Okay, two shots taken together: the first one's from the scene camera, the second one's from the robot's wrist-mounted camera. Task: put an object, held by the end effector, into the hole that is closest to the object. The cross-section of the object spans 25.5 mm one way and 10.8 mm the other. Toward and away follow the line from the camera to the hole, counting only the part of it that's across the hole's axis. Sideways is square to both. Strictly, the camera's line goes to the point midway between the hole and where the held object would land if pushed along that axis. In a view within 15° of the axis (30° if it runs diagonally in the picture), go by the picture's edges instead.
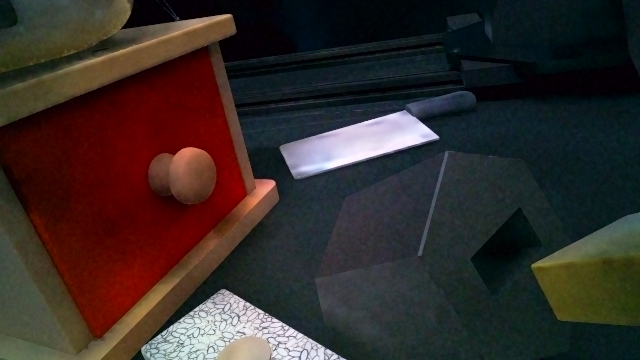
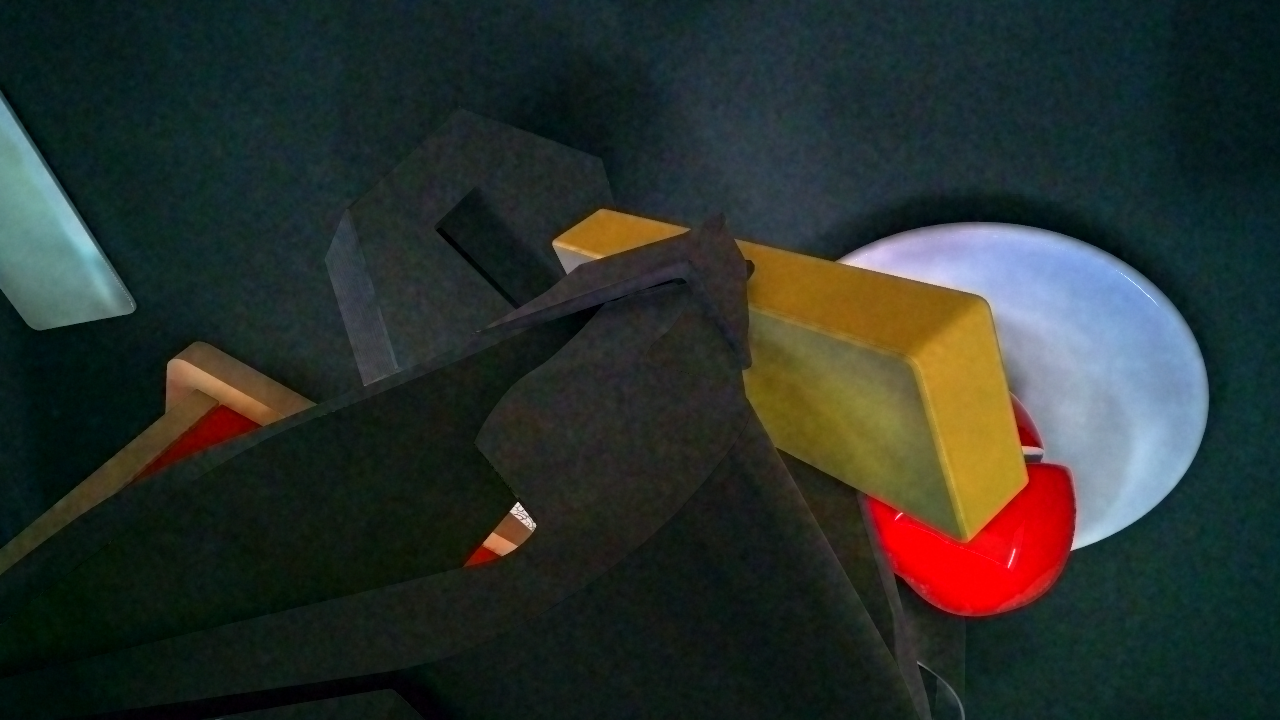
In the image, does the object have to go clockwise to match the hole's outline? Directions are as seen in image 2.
No.
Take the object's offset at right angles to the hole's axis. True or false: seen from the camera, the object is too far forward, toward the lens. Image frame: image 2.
False
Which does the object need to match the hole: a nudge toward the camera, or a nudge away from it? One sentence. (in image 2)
It needs a nudge toward the camera.
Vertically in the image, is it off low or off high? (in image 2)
Low
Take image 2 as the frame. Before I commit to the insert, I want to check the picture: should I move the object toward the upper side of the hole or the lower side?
Move it toward the upper side in the picture.
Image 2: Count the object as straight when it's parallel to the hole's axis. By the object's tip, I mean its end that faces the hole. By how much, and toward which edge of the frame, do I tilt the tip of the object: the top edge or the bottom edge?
21° toward the bottom edge
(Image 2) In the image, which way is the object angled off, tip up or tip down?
Tip up
